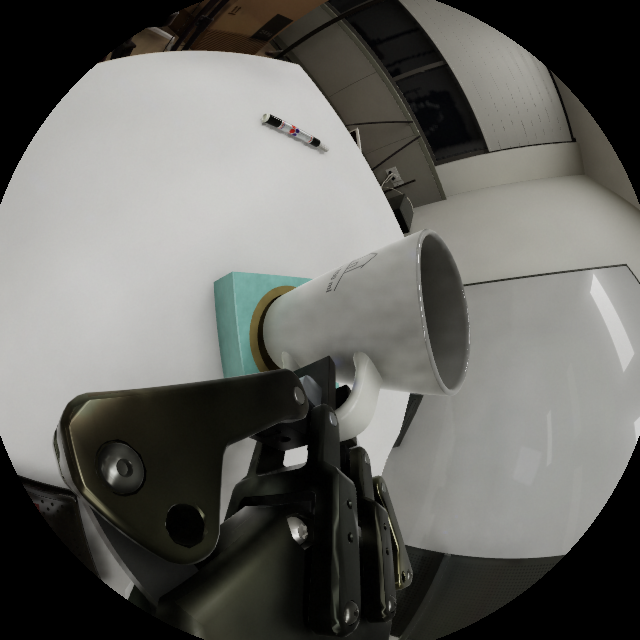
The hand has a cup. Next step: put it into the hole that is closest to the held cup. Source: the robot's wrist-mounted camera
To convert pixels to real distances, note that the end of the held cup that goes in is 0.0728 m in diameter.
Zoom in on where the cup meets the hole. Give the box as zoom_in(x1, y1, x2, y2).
zoom_in(190, 220, 480, 510)
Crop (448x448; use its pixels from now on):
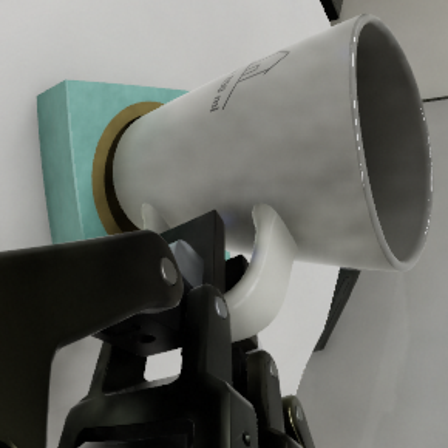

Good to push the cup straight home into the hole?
No. Swing the cup's tail end 8.2° to the far side, pivoting on its leading end. Shift the cup 0.34 cm toward the bottom of the picture. Then slide it straight in.

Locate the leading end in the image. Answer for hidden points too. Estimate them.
[168, 174]

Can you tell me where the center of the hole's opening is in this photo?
[160, 181]

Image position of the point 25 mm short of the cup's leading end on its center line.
[198, 170]

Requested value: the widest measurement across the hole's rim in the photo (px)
136

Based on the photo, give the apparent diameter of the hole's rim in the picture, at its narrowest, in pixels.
99

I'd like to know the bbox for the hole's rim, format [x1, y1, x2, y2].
[104, 113, 203, 249]

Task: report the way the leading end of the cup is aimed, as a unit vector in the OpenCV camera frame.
[-0.66, 0.13, 0.74]

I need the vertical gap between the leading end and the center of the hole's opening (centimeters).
0.80

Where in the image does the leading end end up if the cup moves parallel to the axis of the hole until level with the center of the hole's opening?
[158, 175]

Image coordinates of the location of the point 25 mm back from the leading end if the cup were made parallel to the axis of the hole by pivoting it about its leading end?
[203, 171]

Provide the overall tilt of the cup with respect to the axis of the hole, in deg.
8.3
